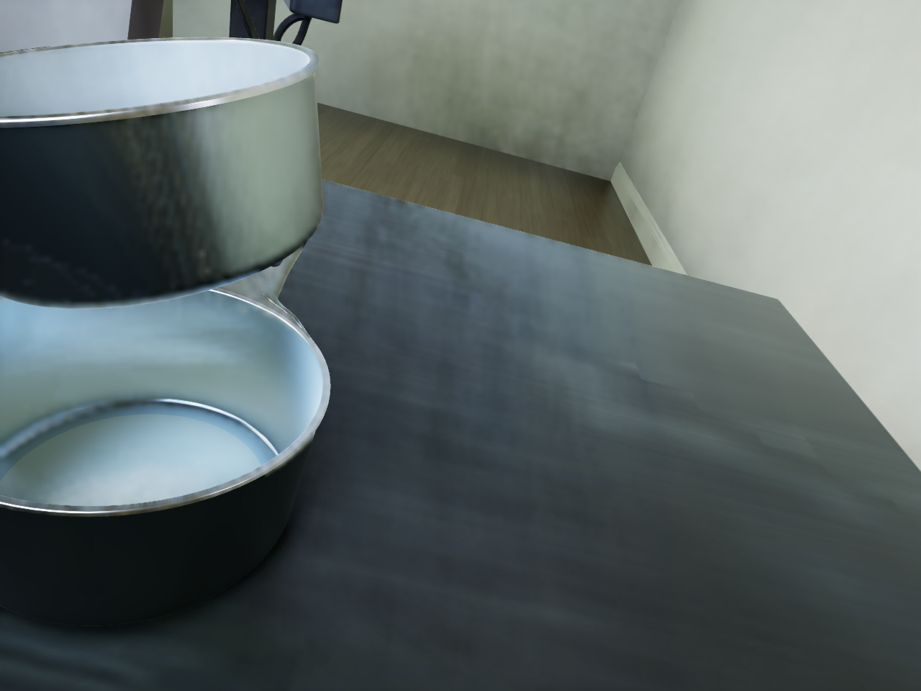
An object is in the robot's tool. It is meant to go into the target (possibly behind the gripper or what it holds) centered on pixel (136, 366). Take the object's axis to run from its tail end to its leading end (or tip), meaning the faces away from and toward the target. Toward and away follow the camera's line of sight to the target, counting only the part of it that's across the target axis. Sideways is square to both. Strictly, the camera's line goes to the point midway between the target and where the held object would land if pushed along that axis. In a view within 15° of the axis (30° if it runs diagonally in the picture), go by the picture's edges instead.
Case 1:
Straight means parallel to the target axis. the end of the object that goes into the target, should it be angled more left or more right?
left

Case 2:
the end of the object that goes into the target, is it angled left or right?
right

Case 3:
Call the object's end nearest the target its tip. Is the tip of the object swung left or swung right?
It's swung right.

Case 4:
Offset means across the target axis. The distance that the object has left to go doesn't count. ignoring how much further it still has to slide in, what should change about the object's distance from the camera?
make it farther

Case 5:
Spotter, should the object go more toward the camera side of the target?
No

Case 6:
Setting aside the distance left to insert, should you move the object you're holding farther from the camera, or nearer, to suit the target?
Farther

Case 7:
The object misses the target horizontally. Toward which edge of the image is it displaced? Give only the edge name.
right
